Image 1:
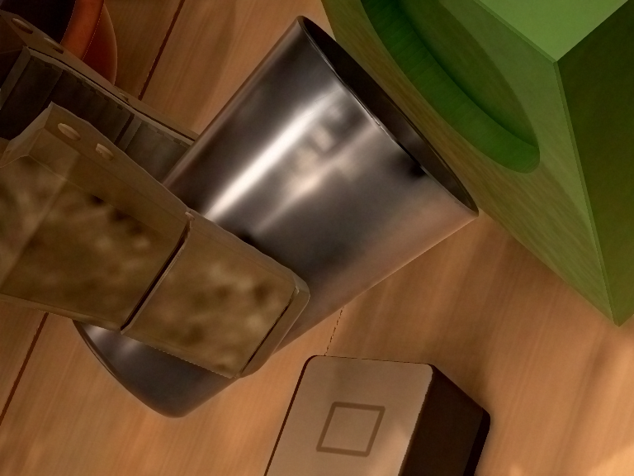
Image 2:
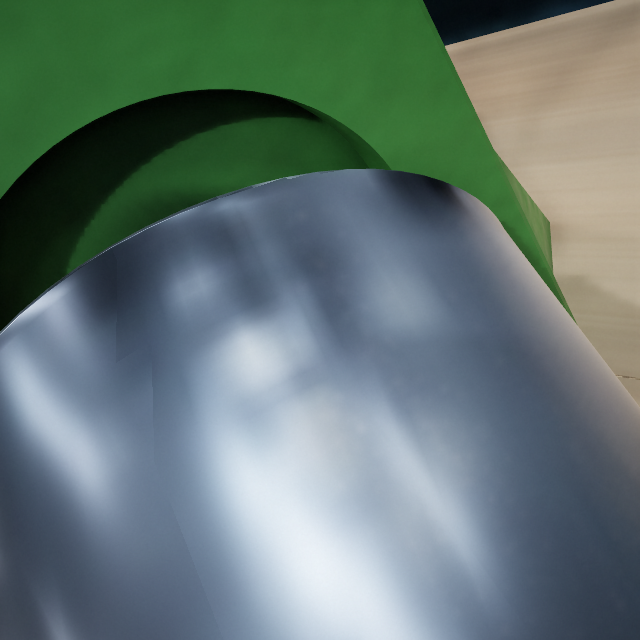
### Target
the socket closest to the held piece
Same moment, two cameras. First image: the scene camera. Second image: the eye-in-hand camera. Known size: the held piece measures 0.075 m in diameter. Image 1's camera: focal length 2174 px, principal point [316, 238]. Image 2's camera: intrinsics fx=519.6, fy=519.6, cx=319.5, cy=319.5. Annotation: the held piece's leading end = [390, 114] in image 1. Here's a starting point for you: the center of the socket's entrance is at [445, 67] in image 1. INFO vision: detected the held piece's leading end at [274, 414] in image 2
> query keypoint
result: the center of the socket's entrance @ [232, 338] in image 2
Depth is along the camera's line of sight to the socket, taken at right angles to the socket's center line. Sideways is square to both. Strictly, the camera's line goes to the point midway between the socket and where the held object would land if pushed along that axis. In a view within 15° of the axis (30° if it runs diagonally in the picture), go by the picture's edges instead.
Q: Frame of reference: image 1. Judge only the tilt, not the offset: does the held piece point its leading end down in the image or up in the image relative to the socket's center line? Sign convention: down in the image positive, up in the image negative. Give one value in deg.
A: -2
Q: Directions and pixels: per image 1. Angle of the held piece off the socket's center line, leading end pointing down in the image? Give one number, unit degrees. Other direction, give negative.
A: -2
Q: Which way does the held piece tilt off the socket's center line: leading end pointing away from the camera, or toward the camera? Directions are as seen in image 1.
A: Toward
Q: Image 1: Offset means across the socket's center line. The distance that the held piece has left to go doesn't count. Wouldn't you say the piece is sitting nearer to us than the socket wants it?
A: No
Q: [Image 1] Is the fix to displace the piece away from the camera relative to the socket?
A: No
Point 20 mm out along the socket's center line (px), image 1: [392, 112]
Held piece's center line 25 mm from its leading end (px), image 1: [324, 173]
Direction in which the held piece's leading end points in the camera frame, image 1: [0.74, -0.66, -0.15]
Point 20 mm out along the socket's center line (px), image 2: [273, 407]
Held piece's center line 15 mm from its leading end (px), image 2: [324, 514]
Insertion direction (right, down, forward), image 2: [-0.41, -0.44, 0.80]
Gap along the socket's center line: 20 mm
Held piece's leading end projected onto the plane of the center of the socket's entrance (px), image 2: [232, 342]
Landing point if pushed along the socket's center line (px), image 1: [445, 68]
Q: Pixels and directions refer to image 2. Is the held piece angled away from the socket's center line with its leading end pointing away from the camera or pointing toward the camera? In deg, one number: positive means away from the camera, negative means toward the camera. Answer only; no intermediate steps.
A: -19
